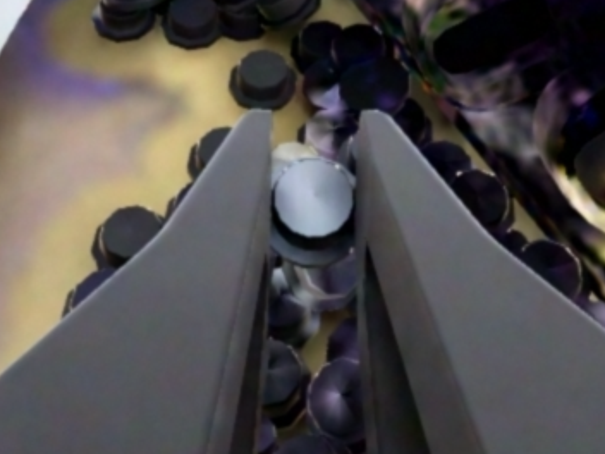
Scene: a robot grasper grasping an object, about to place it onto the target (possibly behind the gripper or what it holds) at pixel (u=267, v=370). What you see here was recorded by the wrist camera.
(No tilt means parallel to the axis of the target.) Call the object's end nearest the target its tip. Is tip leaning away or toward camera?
away
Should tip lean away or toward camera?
toward
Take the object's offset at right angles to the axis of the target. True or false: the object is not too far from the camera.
False
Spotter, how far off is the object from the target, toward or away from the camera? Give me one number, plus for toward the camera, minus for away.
-2.5 mm
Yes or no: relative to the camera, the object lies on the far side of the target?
Yes
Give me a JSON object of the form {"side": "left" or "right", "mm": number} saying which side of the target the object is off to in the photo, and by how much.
{"side": "right", "mm": 4.3}
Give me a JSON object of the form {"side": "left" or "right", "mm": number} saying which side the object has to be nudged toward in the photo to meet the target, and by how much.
{"side": "left", "mm": 4.3}
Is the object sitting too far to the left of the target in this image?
No
